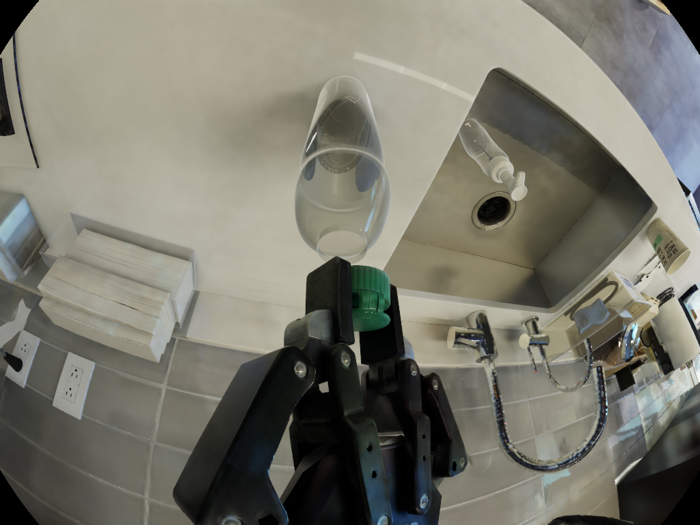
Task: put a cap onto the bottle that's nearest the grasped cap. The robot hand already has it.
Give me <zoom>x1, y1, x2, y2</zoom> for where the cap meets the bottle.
<zoom>250, 170, 440, 360</zoom>
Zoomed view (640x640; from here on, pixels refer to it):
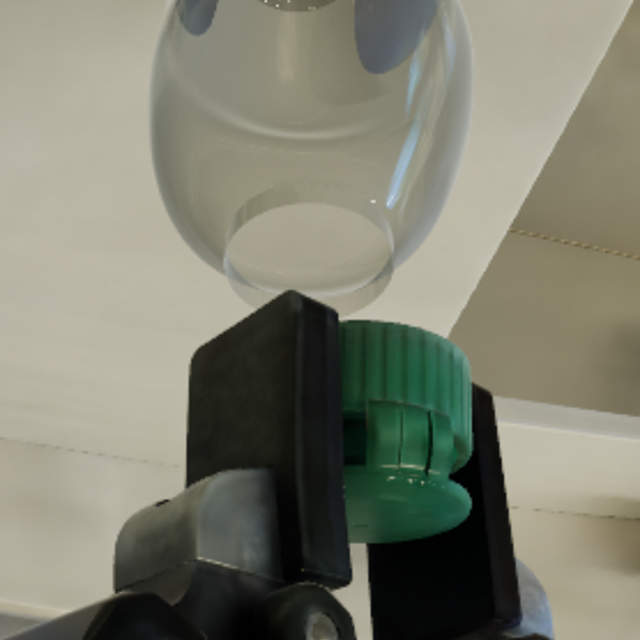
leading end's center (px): x=362, y=371
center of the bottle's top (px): x=309, y=244
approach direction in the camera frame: [-0.02, -0.75, 0.66]
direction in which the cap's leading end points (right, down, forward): [0.02, -0.87, 0.50]
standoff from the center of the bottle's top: 14.1 mm
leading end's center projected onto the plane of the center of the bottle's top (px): x=358, y=296
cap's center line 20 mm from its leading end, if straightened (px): x=368, y=497
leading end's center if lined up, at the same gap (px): x=309, y=321
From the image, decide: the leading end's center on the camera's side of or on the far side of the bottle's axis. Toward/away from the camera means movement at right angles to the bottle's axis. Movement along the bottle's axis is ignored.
far side
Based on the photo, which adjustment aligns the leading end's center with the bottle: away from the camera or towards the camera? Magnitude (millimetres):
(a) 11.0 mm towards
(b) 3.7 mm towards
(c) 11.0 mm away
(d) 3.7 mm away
a
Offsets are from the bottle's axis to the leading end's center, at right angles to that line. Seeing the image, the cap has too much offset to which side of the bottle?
The right
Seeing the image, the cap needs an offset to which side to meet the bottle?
The left
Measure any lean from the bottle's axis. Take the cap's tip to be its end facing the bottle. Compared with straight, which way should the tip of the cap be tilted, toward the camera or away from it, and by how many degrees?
Away from the camera, 11°
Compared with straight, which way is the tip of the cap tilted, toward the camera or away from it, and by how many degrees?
Toward the camera, 11°
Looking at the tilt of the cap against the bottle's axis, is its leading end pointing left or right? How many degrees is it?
right, 3 degrees
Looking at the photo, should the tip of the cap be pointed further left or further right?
It should be pointed further left.
